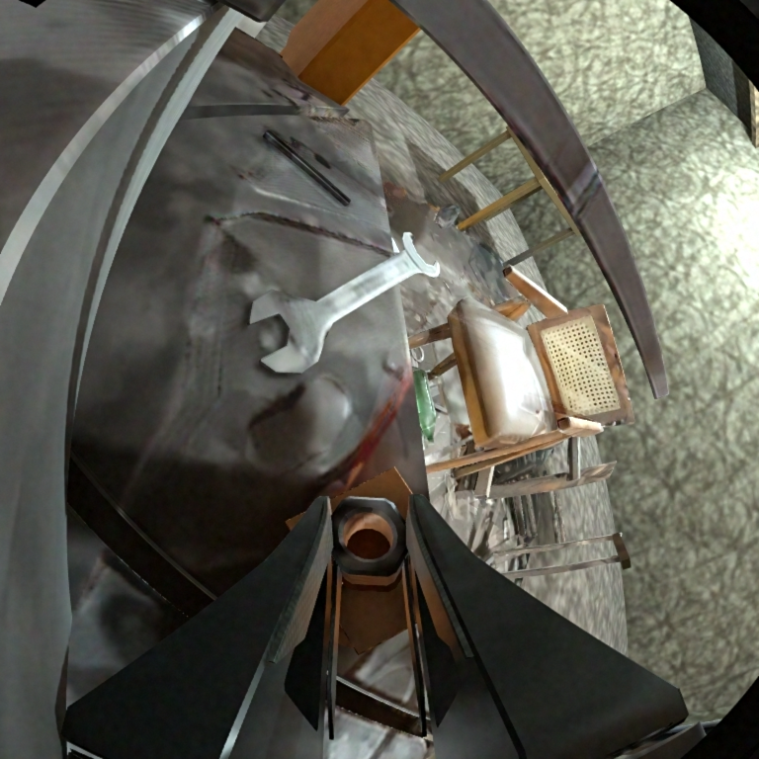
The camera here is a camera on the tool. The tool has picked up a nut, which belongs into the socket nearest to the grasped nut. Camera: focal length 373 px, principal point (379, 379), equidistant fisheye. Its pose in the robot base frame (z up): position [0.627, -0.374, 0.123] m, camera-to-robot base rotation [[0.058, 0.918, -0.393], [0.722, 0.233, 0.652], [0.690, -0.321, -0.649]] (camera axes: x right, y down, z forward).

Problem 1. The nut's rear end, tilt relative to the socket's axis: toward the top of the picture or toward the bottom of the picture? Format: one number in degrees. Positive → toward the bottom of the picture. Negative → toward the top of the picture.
-3

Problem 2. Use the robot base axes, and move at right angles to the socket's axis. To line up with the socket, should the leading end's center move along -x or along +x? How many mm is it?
0.4 mm +x

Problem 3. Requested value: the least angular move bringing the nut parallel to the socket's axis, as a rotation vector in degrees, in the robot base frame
[0, 3, 2]

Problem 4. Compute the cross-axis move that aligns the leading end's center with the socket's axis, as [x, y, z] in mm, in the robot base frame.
[0.4, 0.0, 0.1]

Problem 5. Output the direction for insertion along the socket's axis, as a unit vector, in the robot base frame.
[0.25, 0.65, -0.72]

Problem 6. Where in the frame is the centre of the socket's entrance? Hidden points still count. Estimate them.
(369, 552)

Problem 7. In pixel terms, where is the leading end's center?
(368, 550)

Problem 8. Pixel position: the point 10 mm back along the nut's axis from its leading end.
(368, 540)

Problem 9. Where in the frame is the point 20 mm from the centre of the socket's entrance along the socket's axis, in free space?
(368, 536)

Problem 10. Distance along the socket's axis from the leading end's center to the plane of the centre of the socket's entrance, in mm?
Hard to tell when looking along the axis: probably 0 to 11 mm. A side view would settle it.

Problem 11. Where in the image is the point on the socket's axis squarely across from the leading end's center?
(369, 551)

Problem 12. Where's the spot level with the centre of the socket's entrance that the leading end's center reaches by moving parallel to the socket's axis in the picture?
(368, 551)
